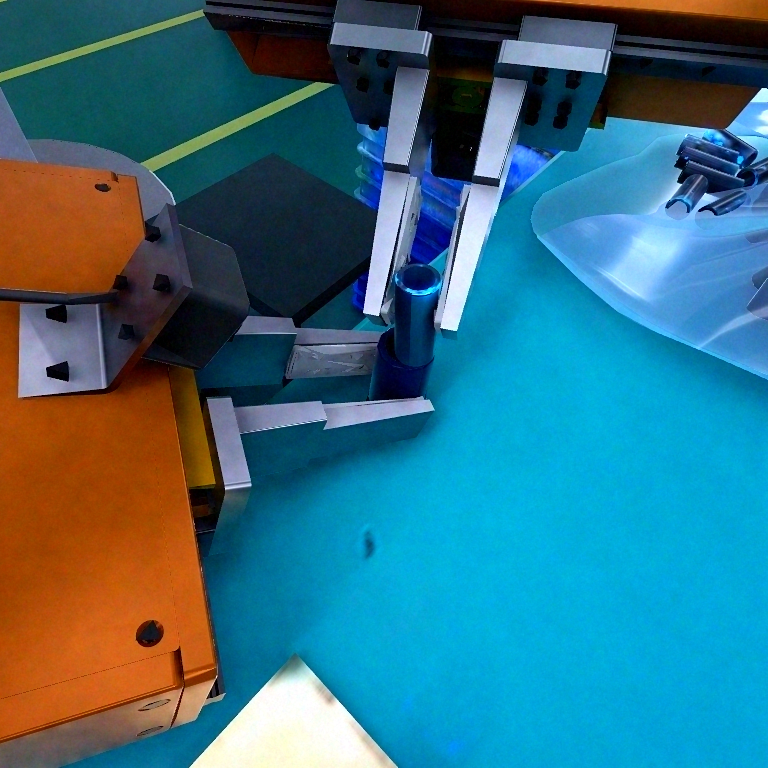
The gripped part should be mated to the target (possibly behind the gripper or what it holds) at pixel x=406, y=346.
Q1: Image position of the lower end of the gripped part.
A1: [414, 351]
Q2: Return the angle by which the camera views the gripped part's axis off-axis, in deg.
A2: 39
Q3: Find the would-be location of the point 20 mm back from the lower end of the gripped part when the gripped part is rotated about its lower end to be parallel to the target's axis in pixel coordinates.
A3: [424, 306]
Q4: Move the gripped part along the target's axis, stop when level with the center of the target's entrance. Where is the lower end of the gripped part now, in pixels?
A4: [413, 356]
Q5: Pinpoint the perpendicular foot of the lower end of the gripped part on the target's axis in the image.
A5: [407, 341]
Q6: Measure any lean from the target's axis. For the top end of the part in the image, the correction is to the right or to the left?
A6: right
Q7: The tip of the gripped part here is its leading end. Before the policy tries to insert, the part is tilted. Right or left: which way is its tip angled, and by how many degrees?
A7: Right, 6 degrees
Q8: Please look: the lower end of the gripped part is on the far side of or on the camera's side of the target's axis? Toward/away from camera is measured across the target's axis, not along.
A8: camera's side
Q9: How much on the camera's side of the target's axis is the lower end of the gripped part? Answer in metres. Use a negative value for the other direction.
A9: 0.0034
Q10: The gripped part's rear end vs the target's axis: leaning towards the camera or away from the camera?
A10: towards
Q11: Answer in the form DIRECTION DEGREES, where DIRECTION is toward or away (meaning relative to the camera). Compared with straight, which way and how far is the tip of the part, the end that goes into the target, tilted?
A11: away 2
